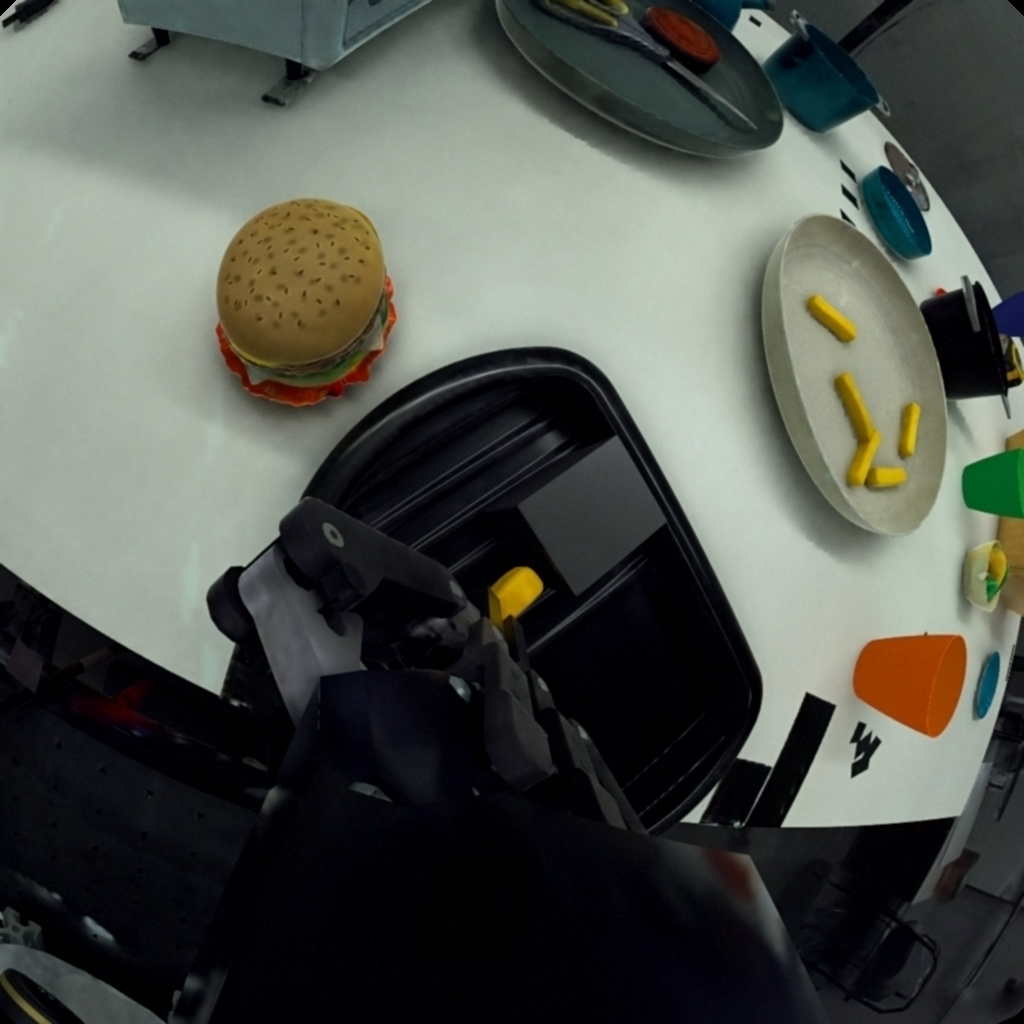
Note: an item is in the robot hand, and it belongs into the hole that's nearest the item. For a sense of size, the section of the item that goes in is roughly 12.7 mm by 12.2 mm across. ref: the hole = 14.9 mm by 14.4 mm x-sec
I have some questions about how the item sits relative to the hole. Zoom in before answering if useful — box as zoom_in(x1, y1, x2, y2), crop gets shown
zoom_in(470, 510, 590, 630)
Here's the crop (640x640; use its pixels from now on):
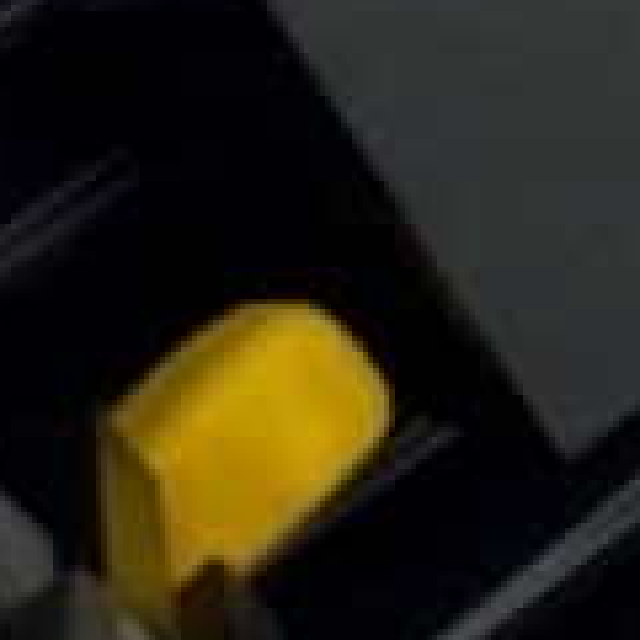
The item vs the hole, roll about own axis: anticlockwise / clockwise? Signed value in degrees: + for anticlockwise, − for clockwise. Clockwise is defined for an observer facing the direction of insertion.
0
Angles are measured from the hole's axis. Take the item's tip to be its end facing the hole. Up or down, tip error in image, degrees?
Up 6°
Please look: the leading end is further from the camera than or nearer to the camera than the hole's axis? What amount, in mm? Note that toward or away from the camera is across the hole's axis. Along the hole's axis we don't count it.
0 mm
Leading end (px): (341, 344)
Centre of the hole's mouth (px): (404, 300)
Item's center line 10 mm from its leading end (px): (238, 441)
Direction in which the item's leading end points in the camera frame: [0.72, -0.63, 0.30]
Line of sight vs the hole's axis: 75°
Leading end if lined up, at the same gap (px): (344, 346)
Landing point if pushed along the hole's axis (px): (401, 298)
